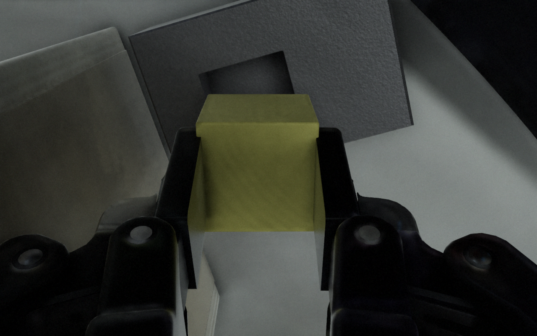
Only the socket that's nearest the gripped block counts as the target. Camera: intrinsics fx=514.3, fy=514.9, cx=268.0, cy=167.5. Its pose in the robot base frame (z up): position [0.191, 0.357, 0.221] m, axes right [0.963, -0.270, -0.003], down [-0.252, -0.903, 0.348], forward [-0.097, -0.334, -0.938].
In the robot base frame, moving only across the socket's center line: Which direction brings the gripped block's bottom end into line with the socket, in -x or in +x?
-x
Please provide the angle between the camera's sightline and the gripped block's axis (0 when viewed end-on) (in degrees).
19
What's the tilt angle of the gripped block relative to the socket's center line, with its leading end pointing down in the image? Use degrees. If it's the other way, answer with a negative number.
-1
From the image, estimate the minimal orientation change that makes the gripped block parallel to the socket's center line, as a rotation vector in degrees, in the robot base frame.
[-1, 0, 0]
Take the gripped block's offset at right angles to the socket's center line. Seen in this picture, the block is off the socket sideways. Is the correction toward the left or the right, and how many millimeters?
Toward the left, 2.9 mm
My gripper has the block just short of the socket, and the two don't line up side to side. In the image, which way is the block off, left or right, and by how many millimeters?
Right, 2.9 mm
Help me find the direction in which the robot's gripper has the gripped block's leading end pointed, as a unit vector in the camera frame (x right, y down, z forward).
[-0.01, -0.37, 0.93]
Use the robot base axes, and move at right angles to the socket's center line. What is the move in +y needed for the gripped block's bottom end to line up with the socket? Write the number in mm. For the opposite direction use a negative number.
4.4
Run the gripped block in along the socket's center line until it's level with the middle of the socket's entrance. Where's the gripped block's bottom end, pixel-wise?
(260, 114)
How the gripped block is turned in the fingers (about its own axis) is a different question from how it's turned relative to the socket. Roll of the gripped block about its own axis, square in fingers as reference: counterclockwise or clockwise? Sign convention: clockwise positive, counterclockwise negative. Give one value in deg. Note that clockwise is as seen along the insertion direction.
0
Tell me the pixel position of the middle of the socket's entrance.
(252, 104)
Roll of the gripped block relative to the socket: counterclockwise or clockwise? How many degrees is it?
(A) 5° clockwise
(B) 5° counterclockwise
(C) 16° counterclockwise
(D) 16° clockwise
D
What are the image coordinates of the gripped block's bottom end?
(258, 141)
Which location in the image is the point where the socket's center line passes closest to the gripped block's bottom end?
(249, 129)
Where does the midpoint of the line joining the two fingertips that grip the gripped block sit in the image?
(257, 154)
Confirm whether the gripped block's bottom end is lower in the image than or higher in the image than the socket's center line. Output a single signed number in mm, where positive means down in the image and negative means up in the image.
3.8
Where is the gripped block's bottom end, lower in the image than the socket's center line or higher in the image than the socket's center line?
lower
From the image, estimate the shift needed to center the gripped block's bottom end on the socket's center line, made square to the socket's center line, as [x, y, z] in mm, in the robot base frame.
[-1.8, 4.4, 0.0]
